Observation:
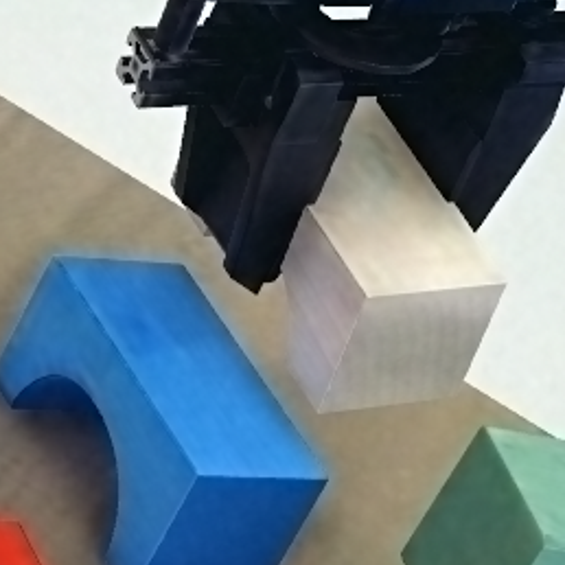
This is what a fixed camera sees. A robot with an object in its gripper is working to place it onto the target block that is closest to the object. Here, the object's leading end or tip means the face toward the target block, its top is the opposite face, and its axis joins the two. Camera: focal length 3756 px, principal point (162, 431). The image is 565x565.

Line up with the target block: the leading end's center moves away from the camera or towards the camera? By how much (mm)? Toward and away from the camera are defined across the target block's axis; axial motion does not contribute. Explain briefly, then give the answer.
Leading end at (311, 288), target block at (190, 363)
Gap along the axis ≈ 9.6 mm
Pushed straight on, it lands at (288, 329)
Its miss has a component of 77.7 px away from the camera
Scale that way ≈ 2.76 px/mm
Offset = 77.7 / 2.76 = 28.2 mm
So: 28.2 mm towards
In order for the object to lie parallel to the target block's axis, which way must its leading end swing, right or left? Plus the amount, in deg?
6 deg left
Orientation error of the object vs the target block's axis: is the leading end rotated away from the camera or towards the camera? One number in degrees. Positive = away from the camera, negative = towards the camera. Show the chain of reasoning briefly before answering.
If it were straight, the object would be seen about 62° from end-on
It's seen about 52° from end-on
Its top leans 62 - 52 = 10° towards the camera, so its leading end points away from the camera
So: +10
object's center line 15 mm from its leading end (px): (337, 227)
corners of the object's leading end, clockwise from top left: (168, 183), (306, 170), (459, 397), (317, 416)
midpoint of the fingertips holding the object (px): (308, 240)
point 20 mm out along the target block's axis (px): (238, 275)
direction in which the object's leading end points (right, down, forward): [-0.28, 0.71, 0.65]
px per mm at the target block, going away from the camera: 2.9
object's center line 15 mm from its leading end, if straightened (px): (348, 224)
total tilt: 11 deg
